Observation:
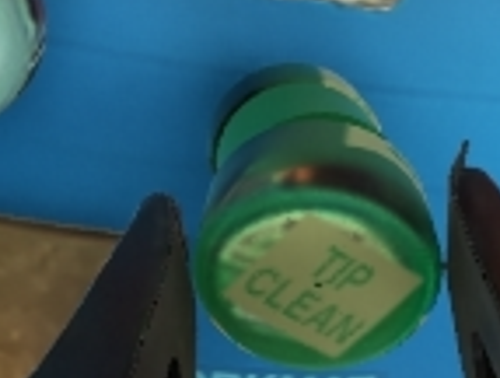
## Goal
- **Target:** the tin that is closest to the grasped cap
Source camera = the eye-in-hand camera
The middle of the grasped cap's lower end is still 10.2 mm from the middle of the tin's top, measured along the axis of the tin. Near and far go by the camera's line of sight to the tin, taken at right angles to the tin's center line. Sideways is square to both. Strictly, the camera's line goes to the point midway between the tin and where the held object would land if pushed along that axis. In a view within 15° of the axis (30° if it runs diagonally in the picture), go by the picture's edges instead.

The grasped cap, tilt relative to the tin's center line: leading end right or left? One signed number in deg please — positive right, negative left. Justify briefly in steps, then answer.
Leading end at (316, 219)
10 mm back along its center line: (317, 255)
If it were straight, that would be at (333, 254)
The difference has a component of 14.9 px left
At about 8.02 px/mm, that's 14.9 / 8.02 = 1.9 mm
Its tail end leans asin(1.9 / 10) = 11° that way, so its leading end points right
=> 11
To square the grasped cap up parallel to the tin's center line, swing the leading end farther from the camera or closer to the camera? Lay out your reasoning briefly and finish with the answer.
Leading end at (316, 219)
10 mm back along its center line: (317, 255)
If it were straight, that would be at (333, 254)
The difference has a component of 4.9 px closer to the camera
At about 6.58 px/mm, that's 4.9 / 6.58 = 0.7 mm
Its tail end leans asin(0.7 / 10) = 4° that way, so its leading end points farther from the camera
=> closer
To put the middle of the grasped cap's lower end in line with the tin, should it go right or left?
right
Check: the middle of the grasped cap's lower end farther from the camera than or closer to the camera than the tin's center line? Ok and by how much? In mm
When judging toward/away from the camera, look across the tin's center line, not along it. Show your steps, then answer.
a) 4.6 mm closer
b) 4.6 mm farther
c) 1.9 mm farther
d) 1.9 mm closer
Leading end at (316, 219), tin at (316, 193)
Gap along the axis ≈ 10.2 mm
Pushed straight on, it lands at (301, 188)
Its miss has a component of 11.2 px closer to the camera
Scale that way ≈ 5.9 px/mm
Offset = 11.2 / 5.9 = 1.9 mm
=> d
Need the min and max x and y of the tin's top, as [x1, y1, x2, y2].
[227, 111, 402, 268]
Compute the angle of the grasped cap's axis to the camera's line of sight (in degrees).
28
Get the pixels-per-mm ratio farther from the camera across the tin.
5.9
